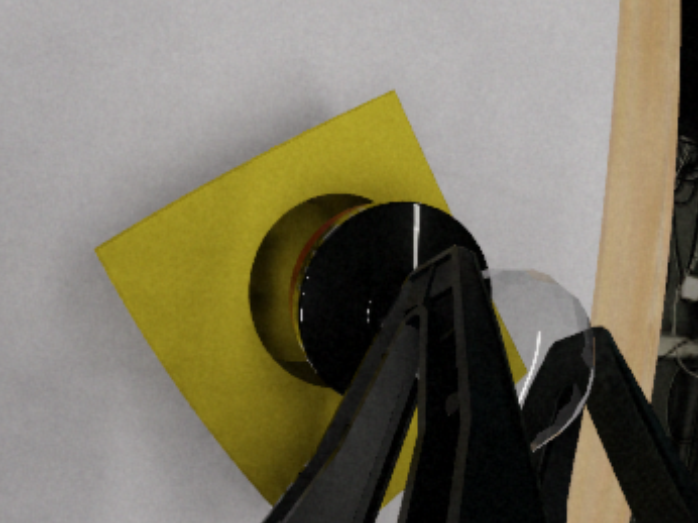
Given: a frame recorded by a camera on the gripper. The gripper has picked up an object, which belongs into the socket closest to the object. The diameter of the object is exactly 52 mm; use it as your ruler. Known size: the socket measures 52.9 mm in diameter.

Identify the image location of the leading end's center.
(378,295)
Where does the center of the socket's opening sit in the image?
(343,292)
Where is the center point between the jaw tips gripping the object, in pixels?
(517,311)
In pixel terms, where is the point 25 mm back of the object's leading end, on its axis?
(419,318)
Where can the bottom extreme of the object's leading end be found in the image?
(358,381)
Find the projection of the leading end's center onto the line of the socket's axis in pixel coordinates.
(351,293)
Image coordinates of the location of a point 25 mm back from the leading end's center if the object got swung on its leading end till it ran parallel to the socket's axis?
(428,304)
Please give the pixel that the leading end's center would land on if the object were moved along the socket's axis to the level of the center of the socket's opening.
(370,294)
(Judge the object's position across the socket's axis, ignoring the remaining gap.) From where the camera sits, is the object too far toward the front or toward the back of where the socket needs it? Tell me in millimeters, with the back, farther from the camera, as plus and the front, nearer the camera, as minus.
+8 mm
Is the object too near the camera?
No
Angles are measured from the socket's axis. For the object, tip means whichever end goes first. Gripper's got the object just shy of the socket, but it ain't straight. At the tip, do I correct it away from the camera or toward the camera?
Toward
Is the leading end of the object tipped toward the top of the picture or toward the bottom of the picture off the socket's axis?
up
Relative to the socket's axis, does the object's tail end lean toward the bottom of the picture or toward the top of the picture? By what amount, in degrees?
8° down
